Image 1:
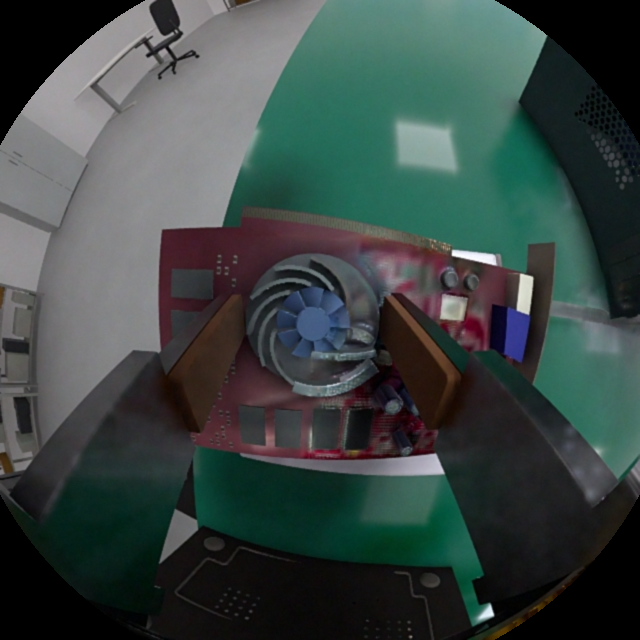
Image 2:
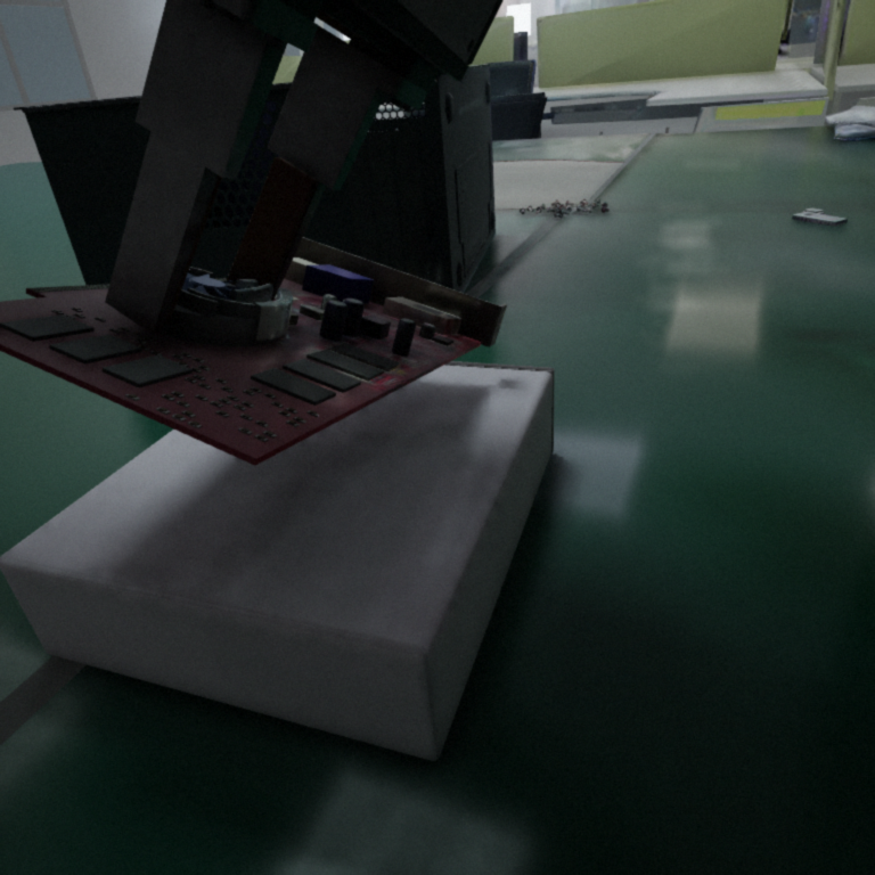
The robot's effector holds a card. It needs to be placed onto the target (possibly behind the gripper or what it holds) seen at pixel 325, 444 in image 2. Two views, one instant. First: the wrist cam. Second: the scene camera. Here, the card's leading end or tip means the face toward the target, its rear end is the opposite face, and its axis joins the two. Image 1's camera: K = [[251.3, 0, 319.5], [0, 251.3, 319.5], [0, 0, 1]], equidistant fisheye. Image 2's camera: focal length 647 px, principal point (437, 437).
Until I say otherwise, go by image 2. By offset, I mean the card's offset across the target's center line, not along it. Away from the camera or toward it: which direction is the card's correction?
Away from the camera.
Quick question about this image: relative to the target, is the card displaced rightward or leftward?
It's displaced leftward.
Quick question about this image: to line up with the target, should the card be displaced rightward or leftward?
It should be displaced rightward.
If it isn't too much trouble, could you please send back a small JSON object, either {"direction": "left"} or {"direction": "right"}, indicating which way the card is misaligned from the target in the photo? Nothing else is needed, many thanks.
{"direction": "left"}
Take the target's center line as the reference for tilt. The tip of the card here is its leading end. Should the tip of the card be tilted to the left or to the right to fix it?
The tip should be tilted to the right.
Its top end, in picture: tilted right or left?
right
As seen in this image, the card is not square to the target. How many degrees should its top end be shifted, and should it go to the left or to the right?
21 degrees, to the left
